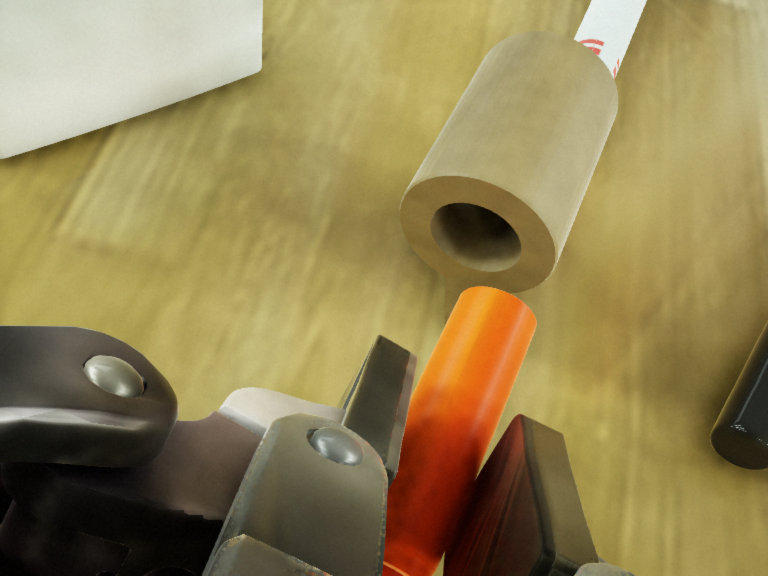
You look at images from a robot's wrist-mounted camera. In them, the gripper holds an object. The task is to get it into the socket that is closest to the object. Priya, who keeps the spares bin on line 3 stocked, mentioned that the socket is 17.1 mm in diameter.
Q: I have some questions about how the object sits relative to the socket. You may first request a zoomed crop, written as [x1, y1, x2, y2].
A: [280, 100, 740, 560]
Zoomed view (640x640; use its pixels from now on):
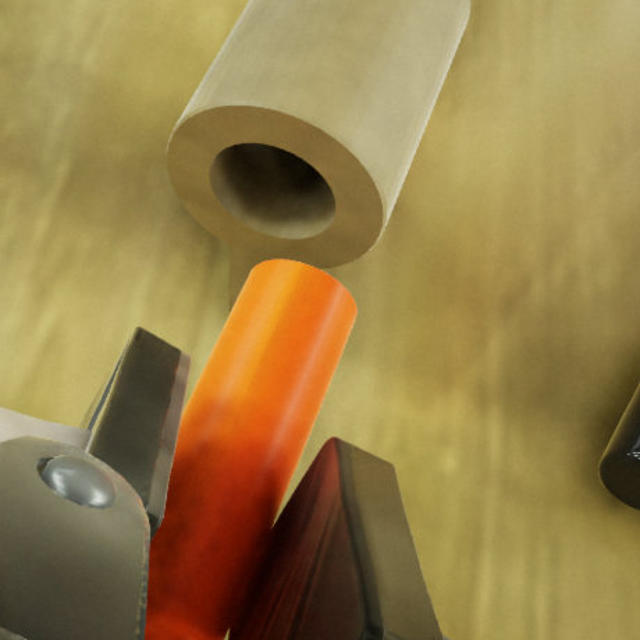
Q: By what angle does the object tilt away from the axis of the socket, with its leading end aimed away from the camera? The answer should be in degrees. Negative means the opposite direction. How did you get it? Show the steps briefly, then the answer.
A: If it were straight, the object would be seen about 55° from end-on
It's seen about 59° from end-on
Its rear end leans 59 - 55 = 4° away from the camera, so its leading end points towards the camera
So: -4
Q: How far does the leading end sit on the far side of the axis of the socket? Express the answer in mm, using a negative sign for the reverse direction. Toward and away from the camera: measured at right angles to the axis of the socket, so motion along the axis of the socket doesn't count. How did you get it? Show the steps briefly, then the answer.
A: Leading end at (302, 294), socket at (271, 192)
Gap along the axis ≈ 10.8 mm
Pushed straight in, it lands at (330, 231)
Its miss has a component of 10.5 px away from the camera
Scale that way ≈ 4.91 px/mm
Offset = 10.5 / 4.91 = 2.1 mm
So: 2.1
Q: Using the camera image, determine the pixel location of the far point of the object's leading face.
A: (289, 319)
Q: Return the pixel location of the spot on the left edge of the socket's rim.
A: (210, 165)
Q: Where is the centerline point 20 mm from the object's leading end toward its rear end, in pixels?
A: (242, 432)
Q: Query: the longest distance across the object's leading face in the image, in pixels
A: 115
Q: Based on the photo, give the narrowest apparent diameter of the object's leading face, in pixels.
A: 59
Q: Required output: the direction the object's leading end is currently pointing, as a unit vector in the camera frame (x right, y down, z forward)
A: [0.42, -0.77, 0.49]
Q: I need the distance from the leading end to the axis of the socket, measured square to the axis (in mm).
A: 9.2
